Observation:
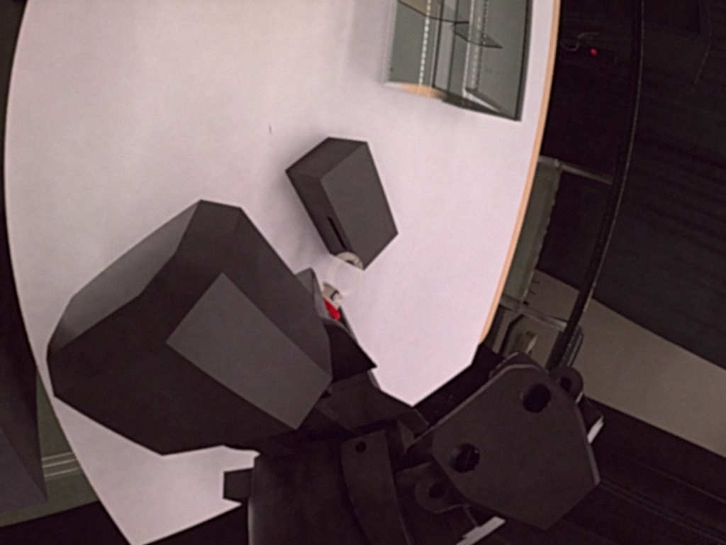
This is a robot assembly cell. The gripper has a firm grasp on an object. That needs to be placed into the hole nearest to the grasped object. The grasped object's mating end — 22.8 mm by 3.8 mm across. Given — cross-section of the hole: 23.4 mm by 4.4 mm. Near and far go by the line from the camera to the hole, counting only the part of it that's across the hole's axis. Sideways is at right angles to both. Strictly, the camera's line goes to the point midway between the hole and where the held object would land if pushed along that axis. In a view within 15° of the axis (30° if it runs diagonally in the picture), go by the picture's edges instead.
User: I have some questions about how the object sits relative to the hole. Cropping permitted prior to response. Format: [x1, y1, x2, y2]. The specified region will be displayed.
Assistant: [270, 190, 420, 340]
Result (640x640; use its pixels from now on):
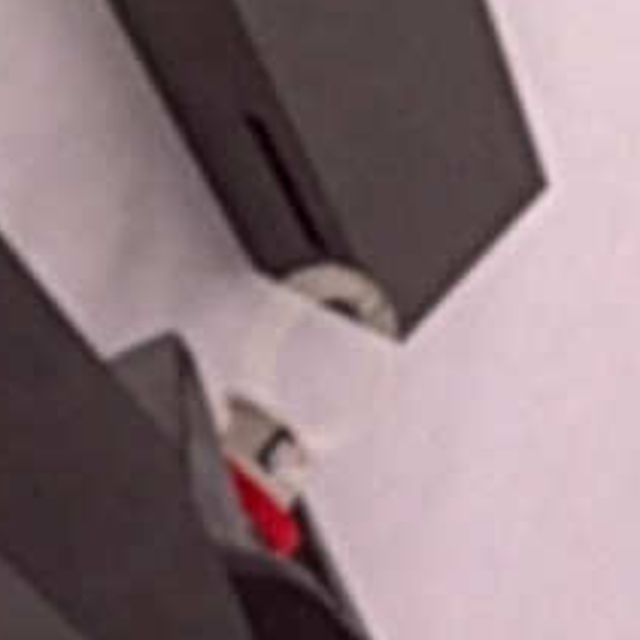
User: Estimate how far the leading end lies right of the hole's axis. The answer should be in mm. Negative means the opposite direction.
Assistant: 17
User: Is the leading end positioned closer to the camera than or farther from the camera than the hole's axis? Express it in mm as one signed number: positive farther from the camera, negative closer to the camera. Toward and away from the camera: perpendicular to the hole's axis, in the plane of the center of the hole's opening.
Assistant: 3
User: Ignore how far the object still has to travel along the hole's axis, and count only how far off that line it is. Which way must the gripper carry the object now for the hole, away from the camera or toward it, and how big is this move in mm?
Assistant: Toward the camera, 3 mm.
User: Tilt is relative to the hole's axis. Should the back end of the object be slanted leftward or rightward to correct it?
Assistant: It should be slanted leftward.
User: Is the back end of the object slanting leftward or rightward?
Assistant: It slants rightward.
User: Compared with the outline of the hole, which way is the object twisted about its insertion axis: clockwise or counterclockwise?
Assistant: It's twisted counterclockwise.
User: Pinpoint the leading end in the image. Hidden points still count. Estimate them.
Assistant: (377, 294)
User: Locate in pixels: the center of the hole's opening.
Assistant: (287, 185)
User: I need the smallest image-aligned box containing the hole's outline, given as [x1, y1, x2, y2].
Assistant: [239, 109, 332, 257]
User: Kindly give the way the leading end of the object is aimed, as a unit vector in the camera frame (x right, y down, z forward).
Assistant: [0.57, -0.74, 0.36]
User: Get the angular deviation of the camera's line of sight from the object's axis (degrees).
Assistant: 68 deg
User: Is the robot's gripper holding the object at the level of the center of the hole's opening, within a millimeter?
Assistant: yes
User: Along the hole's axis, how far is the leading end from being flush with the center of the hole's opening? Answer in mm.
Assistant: 1 mm
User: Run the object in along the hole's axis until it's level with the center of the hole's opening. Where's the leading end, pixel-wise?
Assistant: (381, 290)
